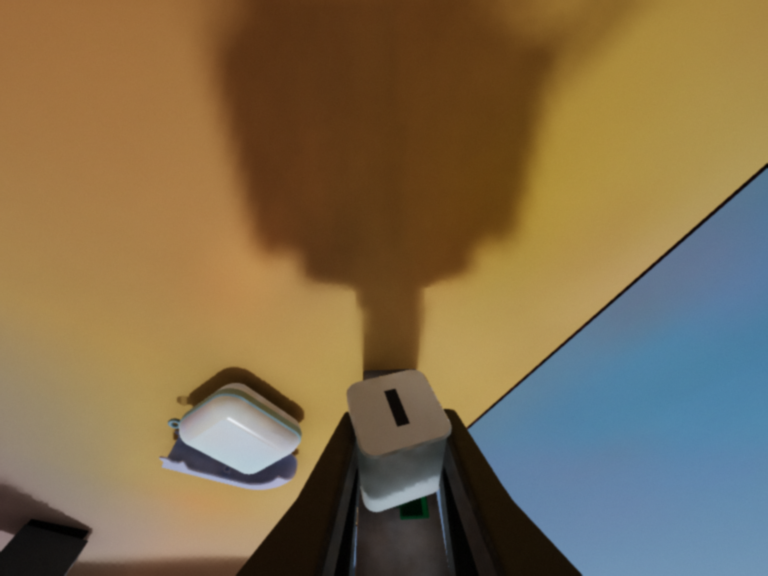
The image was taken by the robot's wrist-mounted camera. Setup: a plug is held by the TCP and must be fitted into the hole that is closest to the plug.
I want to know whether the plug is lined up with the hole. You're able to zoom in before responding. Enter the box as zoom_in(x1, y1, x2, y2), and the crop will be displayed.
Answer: zoom_in(310, 330, 510, 530)
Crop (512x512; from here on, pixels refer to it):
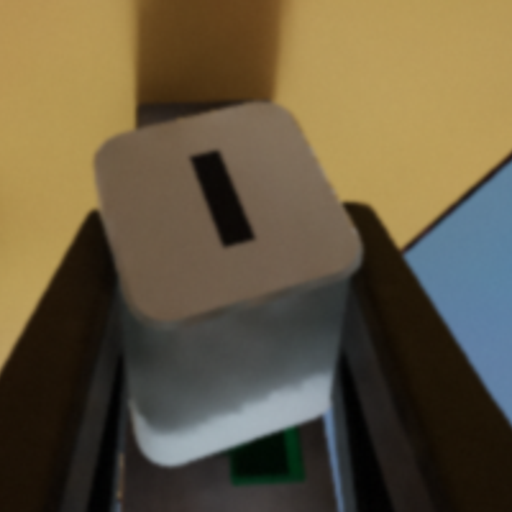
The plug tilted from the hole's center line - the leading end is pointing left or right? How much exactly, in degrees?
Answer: 0.4 degrees left
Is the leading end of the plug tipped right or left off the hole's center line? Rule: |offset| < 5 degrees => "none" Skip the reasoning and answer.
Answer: none
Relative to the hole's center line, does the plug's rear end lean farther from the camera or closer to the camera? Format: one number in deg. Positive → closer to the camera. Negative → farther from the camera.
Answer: +0.6
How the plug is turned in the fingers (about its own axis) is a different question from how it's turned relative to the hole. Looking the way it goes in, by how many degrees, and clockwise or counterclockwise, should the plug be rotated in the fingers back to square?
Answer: It should be rotated 16.8° clockwise back to square.
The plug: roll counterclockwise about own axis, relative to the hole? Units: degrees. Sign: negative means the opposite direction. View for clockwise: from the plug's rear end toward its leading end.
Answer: +14.3
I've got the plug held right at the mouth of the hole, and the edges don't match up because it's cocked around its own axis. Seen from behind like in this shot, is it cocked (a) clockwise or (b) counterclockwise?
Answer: b
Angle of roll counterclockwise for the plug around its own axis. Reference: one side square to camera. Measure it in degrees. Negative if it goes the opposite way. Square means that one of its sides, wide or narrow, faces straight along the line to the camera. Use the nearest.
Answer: +19.6
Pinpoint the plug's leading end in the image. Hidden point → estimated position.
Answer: [214, 402]
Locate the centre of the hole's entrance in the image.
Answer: [260, 408]
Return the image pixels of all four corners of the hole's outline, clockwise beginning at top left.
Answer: [225, 349], [284, 347], [301, 474], [234, 477]
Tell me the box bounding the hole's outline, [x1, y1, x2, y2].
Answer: [225, 347, 301, 477]
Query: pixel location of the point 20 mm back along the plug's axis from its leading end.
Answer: [216, 320]
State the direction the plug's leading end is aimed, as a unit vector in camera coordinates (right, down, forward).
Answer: [0.00, 0.86, 0.51]
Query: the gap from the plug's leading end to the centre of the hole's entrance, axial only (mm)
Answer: 1.0
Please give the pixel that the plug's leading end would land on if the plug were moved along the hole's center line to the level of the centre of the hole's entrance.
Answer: [214, 406]
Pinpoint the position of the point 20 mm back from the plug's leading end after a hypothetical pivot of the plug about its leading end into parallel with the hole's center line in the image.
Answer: [216, 318]
